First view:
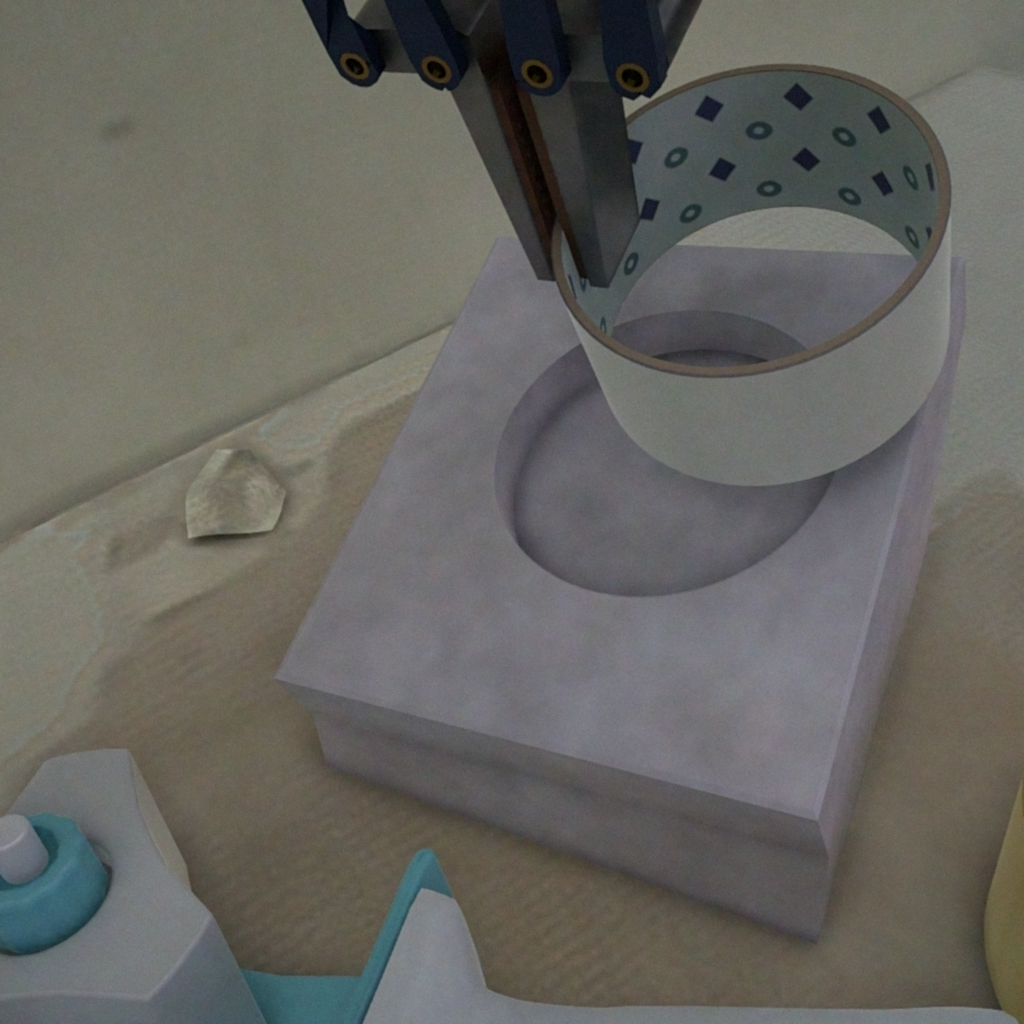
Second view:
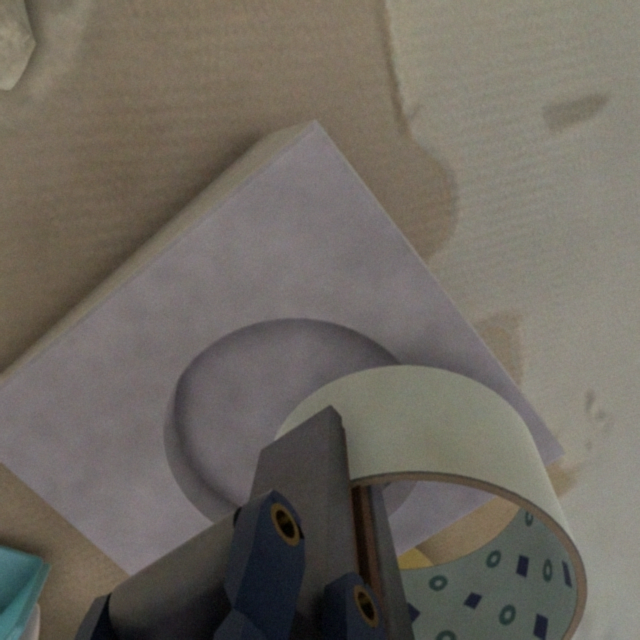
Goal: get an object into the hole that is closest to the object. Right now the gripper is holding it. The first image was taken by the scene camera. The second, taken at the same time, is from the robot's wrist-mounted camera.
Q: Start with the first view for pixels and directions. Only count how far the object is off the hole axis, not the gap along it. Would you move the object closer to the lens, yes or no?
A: Yes
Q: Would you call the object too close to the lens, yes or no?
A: No
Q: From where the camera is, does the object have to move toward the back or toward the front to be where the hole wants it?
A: front
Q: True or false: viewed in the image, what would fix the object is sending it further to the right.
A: False
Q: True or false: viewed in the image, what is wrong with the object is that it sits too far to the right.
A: True
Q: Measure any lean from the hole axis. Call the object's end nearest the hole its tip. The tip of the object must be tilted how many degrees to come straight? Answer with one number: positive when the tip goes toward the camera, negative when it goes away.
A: +6.6°
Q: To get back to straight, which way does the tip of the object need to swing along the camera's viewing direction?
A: Toward the camera
